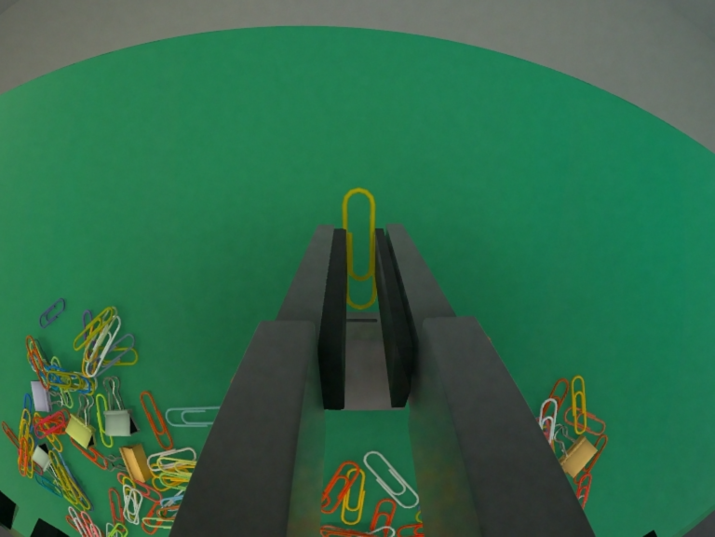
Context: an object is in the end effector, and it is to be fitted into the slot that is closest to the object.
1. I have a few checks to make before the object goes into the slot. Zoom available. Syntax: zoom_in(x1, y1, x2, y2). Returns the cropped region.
zoom_in(280, 170, 470, 360)
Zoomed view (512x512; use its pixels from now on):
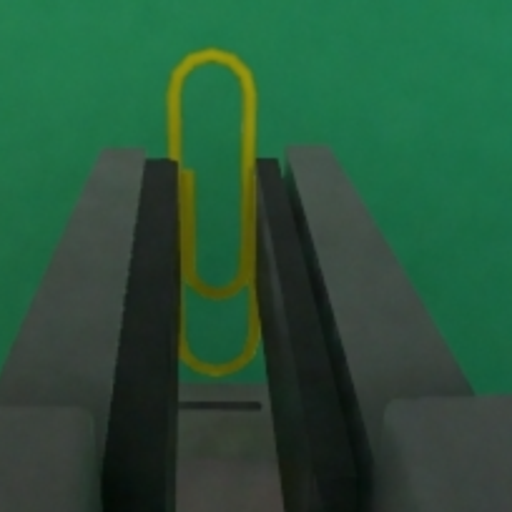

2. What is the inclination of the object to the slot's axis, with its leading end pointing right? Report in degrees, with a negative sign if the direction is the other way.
+1

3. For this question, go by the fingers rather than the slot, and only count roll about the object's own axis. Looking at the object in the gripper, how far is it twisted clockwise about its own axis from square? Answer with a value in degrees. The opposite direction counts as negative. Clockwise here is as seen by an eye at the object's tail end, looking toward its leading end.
+2

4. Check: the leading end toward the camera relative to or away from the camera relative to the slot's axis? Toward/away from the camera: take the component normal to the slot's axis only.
toward

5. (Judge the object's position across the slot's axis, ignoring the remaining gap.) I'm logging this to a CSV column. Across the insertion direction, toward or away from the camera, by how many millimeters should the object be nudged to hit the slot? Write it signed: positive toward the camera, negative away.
-2.8

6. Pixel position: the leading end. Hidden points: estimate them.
[216, 376]

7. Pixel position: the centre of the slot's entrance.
[218, 405]

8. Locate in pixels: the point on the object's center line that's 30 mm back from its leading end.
[217, 79]

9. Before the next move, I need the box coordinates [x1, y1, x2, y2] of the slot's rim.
[174, 401, 263, 410]

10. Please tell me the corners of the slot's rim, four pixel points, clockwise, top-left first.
[174, 401], [262, 401], [263, 410], [174, 409]

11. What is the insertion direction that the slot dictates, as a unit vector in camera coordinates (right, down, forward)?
[-0.01, 0.92, 0.40]

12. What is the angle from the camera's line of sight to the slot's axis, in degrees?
57 degrees

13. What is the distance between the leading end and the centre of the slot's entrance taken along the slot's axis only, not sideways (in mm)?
5.3 mm

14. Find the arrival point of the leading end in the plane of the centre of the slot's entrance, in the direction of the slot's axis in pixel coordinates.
[215, 420]

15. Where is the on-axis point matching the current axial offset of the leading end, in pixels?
[219, 362]
